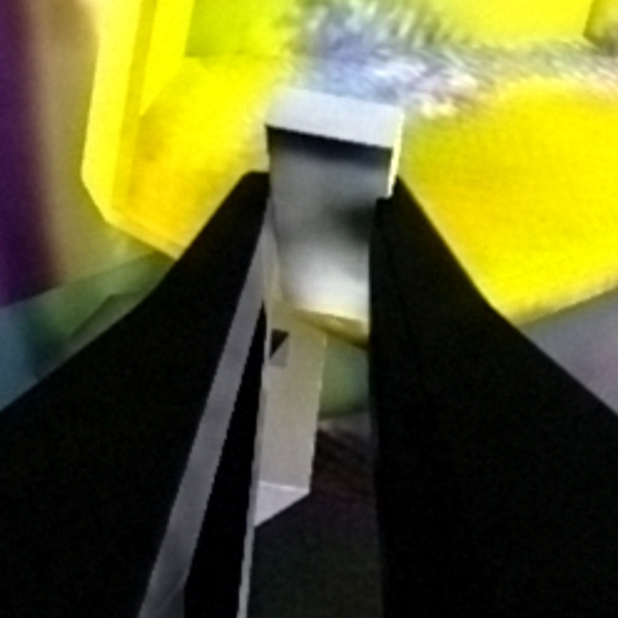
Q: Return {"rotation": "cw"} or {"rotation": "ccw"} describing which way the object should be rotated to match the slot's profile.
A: {"rotation": "ccw"}

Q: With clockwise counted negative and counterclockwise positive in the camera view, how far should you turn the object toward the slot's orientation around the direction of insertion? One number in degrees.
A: +5°

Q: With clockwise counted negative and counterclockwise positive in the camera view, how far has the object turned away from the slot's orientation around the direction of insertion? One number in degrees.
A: -5°

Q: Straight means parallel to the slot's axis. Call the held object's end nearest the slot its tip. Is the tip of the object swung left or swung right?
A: It's swung right.

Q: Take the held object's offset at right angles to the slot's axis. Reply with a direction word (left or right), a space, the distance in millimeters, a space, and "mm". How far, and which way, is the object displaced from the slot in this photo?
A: right 6.9 mm

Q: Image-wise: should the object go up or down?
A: Up

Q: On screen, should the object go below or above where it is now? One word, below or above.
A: above

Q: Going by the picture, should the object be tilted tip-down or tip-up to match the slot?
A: tip-down

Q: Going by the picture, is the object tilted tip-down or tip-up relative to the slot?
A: tip-up

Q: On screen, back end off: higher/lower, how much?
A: Lower, 3°

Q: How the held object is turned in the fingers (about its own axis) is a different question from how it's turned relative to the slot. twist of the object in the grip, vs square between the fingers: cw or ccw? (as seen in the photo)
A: cw

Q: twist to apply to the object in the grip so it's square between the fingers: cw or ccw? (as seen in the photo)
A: ccw
